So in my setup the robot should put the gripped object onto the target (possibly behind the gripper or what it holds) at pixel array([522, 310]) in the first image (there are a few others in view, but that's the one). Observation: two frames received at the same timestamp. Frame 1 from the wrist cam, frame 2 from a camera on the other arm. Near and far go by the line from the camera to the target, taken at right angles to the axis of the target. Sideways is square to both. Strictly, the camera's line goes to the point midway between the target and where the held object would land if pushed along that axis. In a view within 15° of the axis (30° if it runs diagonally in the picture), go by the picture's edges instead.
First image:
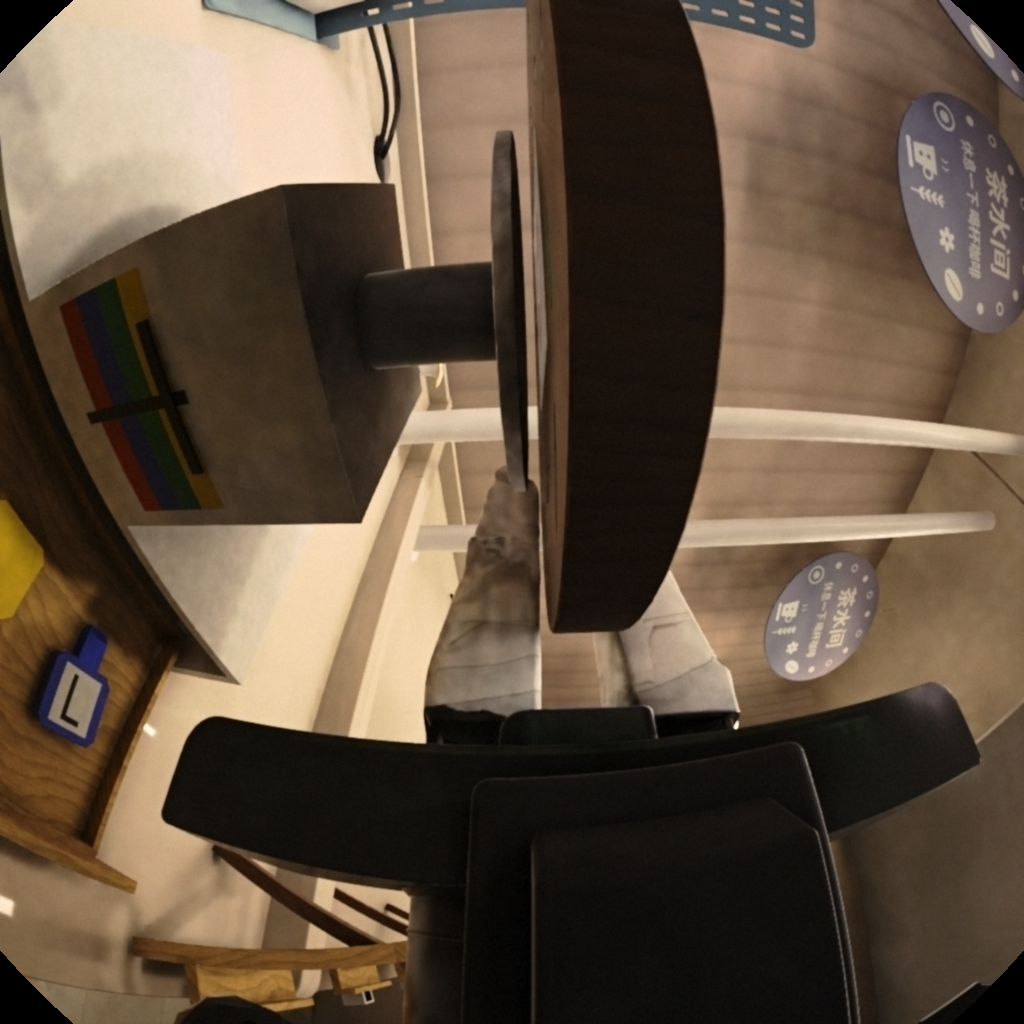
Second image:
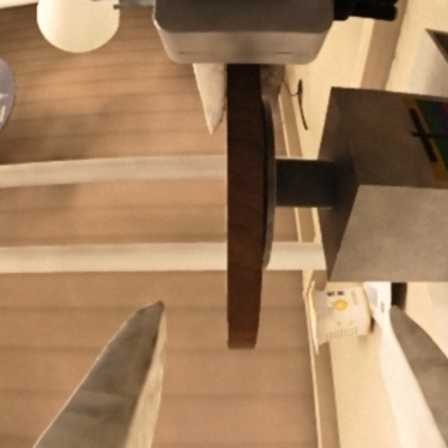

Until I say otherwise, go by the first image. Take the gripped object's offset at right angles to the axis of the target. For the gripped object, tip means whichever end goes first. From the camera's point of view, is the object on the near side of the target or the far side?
The near side.

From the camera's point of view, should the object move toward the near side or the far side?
Toward the far side.

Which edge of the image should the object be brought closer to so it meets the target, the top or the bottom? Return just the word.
bottom
